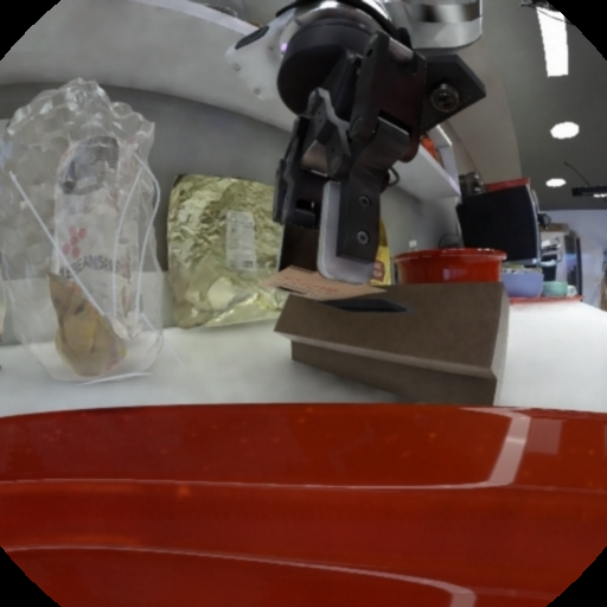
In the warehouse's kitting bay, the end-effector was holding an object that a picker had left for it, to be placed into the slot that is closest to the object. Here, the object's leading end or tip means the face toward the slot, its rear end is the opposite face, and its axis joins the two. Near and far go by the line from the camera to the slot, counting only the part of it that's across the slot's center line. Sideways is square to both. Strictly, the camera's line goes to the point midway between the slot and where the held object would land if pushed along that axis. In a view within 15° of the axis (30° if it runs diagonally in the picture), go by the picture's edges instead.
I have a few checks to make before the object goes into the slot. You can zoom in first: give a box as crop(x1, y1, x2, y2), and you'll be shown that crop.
crop(200, 120, 490, 410)
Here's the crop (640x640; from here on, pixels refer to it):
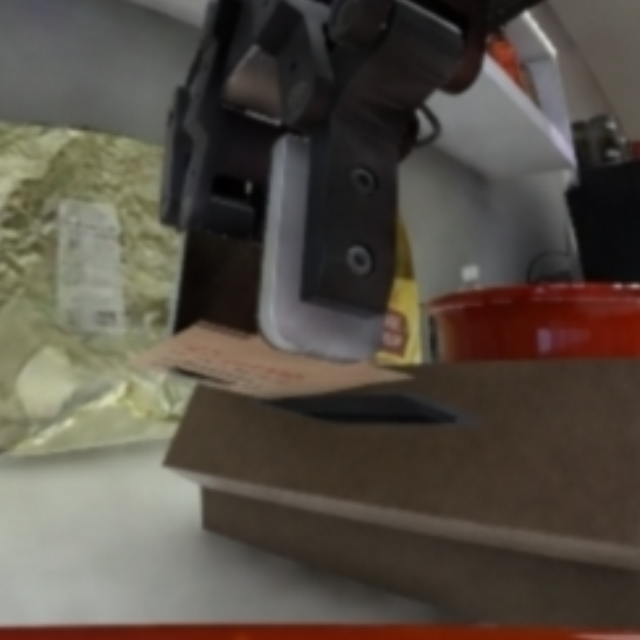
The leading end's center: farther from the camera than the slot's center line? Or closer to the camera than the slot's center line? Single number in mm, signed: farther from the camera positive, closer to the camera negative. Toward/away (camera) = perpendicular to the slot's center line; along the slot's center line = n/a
-6.9
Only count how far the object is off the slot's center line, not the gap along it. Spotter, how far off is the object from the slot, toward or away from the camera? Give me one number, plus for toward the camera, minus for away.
+6.9 mm
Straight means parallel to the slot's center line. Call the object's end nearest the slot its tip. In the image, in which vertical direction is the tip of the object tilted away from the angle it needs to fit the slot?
Up
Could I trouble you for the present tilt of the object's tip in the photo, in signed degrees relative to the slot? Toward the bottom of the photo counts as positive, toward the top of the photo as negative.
-20°
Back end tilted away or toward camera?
away
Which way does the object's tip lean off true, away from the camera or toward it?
Toward
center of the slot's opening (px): (341, 408)
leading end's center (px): (328, 391)
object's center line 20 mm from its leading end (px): (250, 371)
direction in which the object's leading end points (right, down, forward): [0.92, 0.20, 0.34]
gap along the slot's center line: 12.4 mm
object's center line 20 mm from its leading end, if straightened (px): (269, 347)
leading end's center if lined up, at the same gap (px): (310, 385)
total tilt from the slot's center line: 21°
